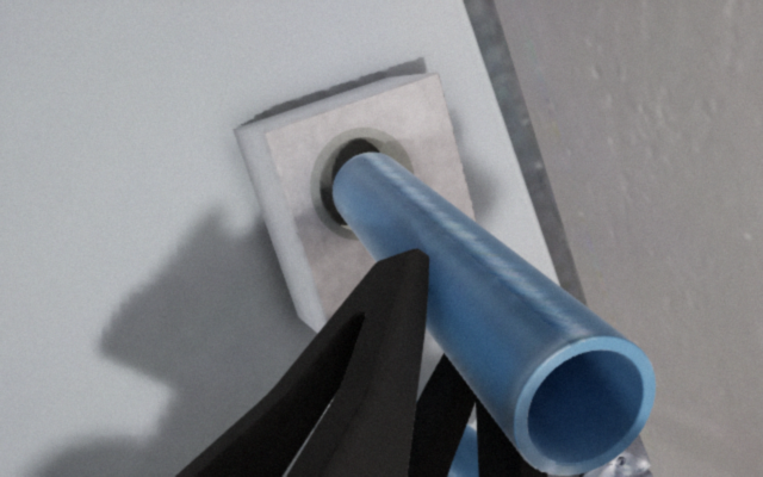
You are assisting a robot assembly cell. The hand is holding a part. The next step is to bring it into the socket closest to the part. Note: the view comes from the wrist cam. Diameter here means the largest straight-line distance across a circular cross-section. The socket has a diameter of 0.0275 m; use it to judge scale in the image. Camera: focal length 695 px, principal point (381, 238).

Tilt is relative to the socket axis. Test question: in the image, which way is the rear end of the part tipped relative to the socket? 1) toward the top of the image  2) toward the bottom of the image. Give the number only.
2

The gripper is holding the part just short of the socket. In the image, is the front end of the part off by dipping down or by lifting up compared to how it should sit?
up

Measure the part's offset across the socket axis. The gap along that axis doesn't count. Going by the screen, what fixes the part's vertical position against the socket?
Bring it higher

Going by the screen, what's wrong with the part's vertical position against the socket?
It's low

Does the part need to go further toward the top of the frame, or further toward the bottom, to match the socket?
Further toward the top

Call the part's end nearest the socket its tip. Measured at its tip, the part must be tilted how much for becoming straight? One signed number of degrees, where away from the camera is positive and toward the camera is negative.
-6°

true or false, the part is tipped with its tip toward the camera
false
